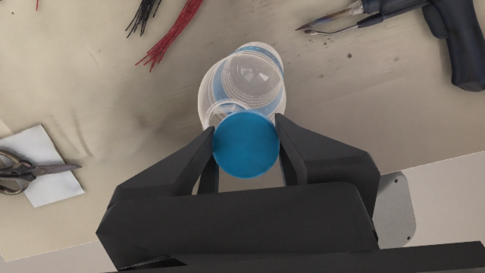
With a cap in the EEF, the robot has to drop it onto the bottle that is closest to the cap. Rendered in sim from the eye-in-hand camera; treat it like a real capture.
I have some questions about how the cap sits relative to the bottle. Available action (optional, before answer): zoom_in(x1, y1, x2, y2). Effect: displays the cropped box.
zoom_in(180, 80, 330, 230)
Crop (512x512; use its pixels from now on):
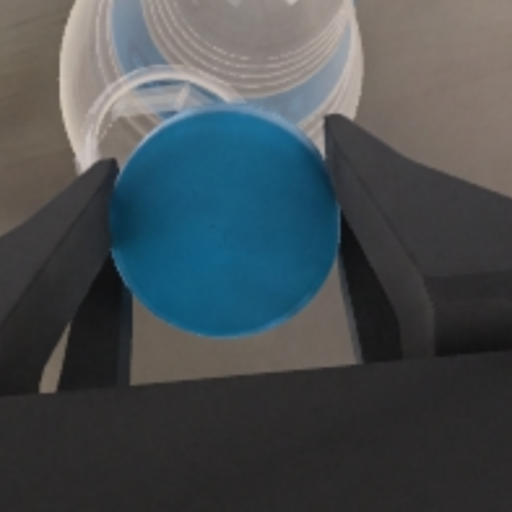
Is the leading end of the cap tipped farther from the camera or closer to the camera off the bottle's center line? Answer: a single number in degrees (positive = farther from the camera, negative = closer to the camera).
12
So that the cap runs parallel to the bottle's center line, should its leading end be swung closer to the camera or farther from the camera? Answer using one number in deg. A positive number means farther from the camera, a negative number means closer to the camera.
-12
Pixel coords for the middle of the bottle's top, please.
(159, 182)
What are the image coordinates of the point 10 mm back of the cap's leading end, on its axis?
(224, 223)
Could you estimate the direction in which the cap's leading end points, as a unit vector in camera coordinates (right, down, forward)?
[0.06, -0.17, 0.98]
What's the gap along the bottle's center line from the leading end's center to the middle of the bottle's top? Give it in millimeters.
6.0 mm
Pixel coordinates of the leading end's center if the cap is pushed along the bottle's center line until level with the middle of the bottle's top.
(231, 196)
